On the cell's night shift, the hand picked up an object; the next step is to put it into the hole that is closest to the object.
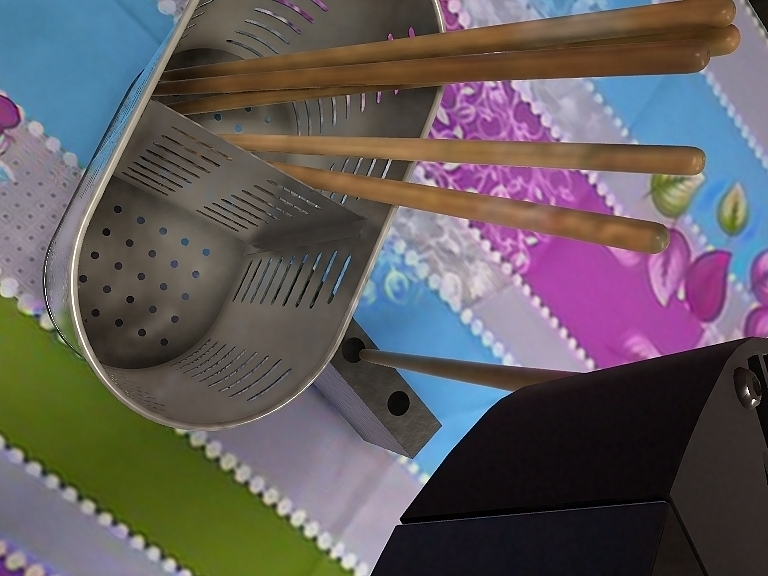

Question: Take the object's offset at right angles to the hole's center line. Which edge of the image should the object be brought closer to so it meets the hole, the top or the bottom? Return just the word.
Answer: top
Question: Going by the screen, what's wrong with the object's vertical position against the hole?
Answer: It's low
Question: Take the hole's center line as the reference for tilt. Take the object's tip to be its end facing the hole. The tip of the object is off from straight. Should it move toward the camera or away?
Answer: toward
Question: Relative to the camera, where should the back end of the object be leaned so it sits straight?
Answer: Away from the camera
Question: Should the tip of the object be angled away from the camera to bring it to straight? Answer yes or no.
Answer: no
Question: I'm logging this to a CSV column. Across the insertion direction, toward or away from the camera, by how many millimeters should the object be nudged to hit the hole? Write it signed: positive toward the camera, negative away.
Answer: 3.0
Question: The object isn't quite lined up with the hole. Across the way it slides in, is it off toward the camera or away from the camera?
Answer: away
